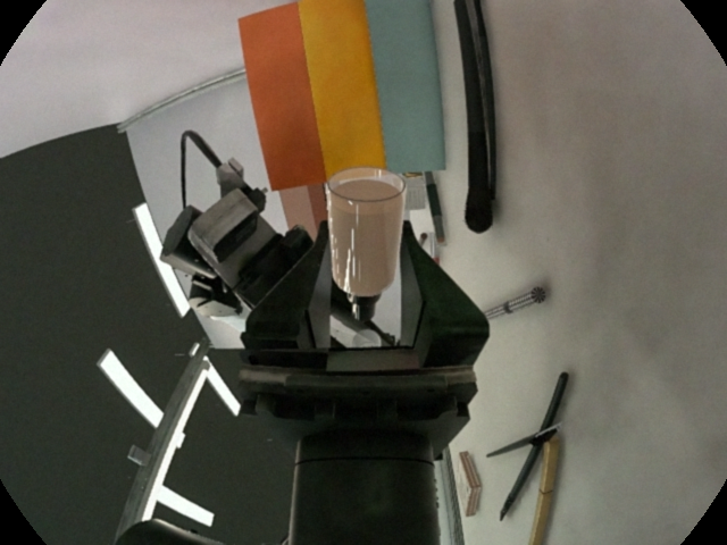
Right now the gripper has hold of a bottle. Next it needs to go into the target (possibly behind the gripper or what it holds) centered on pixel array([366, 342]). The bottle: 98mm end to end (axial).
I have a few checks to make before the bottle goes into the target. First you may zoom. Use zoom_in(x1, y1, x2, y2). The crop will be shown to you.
zoom_in(320, 230, 460, 370)
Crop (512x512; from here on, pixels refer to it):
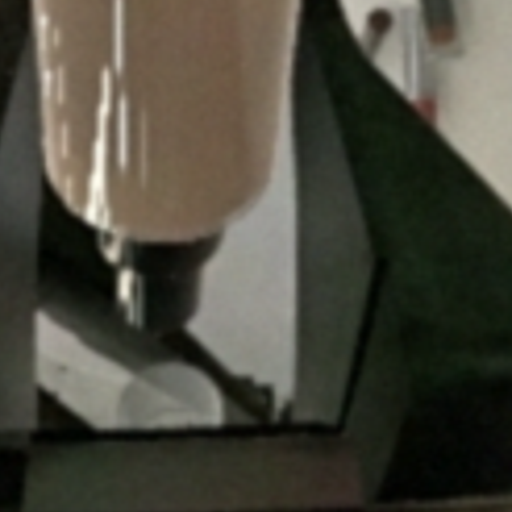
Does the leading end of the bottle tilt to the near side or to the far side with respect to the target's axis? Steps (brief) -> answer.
If it were straight, the bottle would be seen about 26° from end-on
It's seen about 37° from end-on
Its back end leans 37 - 26 = 11° to the far side, so its leading end points to the near side
Final answer: near side
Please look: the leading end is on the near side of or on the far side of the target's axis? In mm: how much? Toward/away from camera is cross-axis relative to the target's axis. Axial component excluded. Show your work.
Leading end at (158, 300), target at (170, 412)
Gap along the axis ≈ 33.8 mm
Pushed straight in, it lands at (169, 367)
Its miss has a component of 44.2 px to the far side
Scale that way ≈ 4.34 px/mm
Offset = 44.2 / 4.34 = 10.2 mm
Final answer: far side, 10.2 mm
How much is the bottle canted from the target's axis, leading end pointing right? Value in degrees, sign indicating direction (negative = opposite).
-6
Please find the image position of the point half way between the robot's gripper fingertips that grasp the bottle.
(167, 43)
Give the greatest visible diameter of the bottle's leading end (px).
86 px
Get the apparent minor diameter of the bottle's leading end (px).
68 px
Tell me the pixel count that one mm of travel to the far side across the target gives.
4.4
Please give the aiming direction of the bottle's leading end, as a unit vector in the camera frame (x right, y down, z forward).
[-0.01, 0.71, 0.70]
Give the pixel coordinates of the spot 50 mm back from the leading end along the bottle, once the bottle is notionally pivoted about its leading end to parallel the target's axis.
(135, 154)
